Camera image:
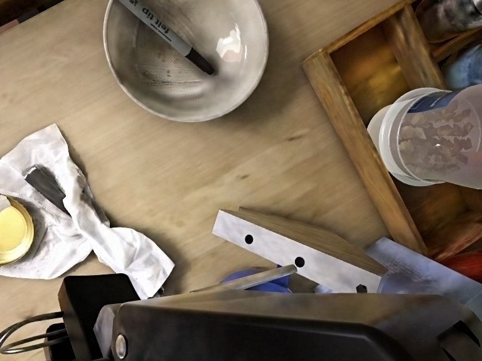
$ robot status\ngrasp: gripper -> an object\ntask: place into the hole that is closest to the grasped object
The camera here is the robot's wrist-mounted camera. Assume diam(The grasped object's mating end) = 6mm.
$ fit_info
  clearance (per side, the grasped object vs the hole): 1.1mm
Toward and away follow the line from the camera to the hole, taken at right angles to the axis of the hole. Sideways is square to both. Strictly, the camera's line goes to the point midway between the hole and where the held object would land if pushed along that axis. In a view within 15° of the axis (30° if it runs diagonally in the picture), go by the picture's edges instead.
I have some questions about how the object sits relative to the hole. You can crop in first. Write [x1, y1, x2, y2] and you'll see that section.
[260, 220, 360, 320]
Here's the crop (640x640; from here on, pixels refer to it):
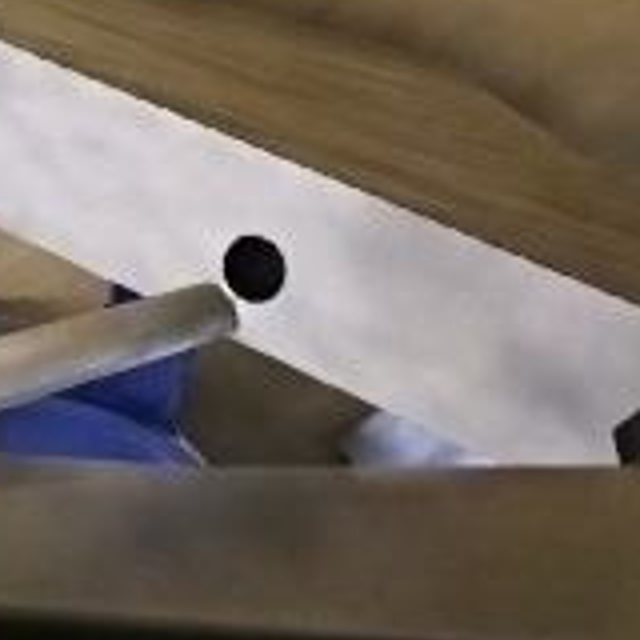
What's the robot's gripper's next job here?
Swing the object's back end 6° nearer to the camera, pivoting on its leading end. Shift the object 3.1 mm toward the top of the picture and 7.3 mm further from the camera. Then slide it straight in.
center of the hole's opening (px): (254, 269)
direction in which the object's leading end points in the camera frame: [0.59, 0.09, 0.80]
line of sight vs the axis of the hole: 21°
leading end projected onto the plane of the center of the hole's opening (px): (317, 278)
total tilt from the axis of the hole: 6°
